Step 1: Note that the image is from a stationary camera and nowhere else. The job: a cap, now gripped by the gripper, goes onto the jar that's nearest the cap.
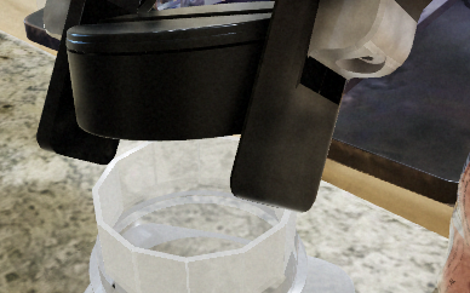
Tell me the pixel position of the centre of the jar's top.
(192, 189)
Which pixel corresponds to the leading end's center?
(195, 110)
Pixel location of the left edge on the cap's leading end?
(78, 120)
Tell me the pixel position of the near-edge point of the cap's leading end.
(196, 141)
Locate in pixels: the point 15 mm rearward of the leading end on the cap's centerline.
(191, 41)
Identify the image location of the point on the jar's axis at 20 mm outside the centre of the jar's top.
(189, 115)
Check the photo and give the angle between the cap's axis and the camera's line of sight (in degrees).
78
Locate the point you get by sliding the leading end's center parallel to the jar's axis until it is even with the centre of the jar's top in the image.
(198, 169)
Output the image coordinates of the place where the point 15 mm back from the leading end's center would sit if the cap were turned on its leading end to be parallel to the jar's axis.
(193, 49)
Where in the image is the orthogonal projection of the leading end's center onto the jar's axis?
(189, 130)
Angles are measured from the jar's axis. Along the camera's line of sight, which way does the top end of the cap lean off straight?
Away from the camera
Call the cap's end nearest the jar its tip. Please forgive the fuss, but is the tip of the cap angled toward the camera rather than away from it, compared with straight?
Yes
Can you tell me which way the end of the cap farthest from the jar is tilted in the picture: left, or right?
Left
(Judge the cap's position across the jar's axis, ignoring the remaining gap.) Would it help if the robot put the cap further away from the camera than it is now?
No
